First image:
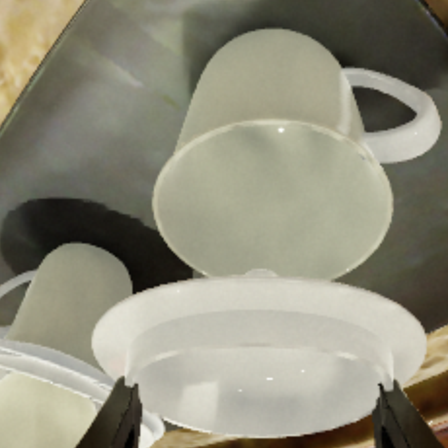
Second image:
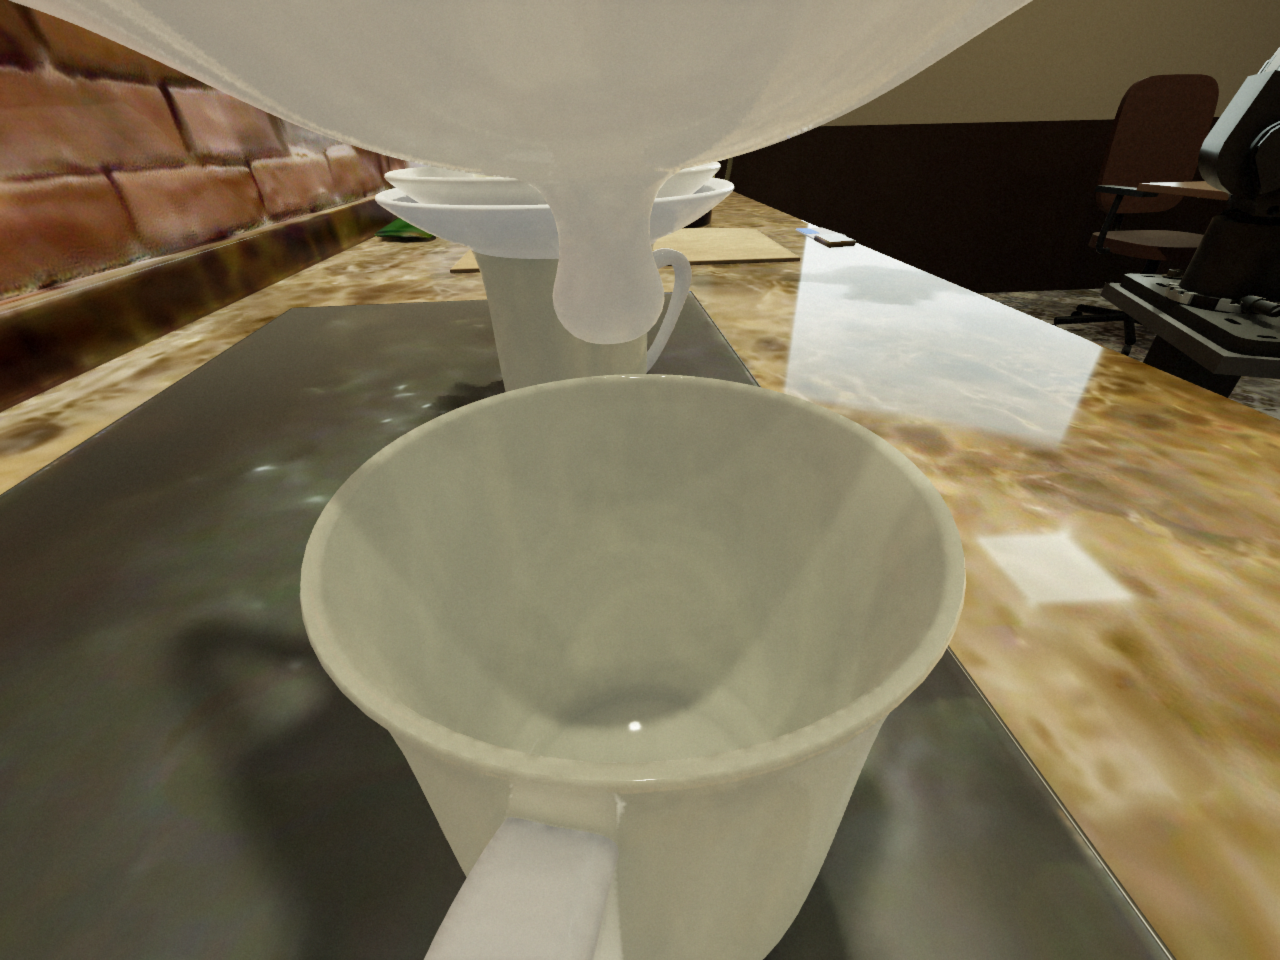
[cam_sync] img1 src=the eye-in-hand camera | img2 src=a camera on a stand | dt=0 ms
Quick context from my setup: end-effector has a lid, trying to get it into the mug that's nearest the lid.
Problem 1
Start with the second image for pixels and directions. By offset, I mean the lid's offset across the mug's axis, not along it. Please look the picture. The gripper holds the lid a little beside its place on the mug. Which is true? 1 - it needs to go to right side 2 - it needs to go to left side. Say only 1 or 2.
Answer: 1
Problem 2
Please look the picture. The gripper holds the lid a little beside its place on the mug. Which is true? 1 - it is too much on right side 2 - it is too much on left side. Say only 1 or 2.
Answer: 2
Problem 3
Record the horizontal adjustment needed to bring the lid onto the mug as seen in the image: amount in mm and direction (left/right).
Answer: 2.1 mm right
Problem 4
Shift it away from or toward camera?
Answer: Toward
